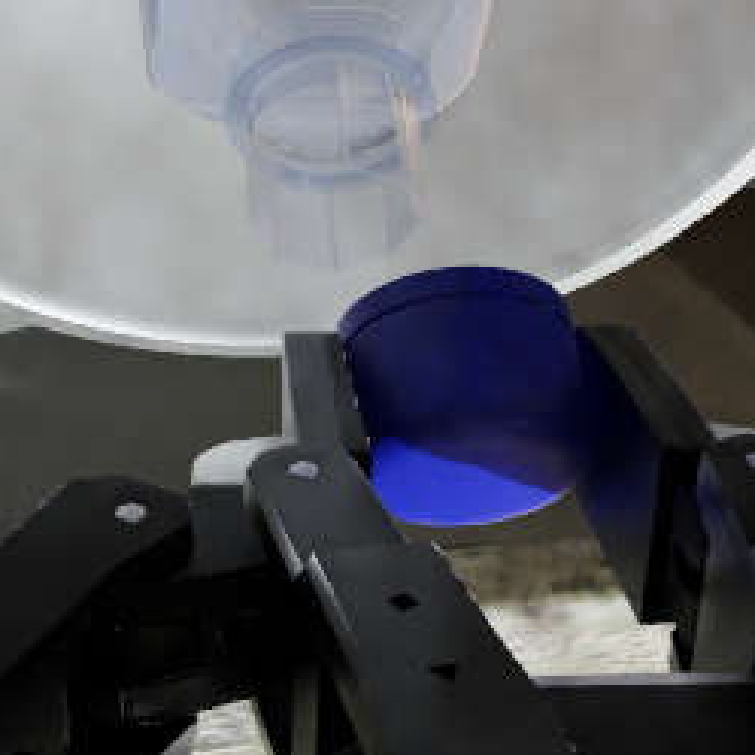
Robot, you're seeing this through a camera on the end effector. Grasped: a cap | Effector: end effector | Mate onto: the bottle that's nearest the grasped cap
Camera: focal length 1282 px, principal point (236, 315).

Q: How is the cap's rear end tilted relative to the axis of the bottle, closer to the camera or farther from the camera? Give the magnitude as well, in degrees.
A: 1 degree closer
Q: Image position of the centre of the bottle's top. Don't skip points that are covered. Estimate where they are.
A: (340, 222)
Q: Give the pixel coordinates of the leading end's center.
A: (450, 334)
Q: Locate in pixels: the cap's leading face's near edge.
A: (447, 266)
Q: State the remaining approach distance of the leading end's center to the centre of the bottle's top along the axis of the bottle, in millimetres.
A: 19.9 mm
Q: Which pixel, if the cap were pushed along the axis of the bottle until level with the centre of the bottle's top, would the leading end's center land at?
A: (434, 216)
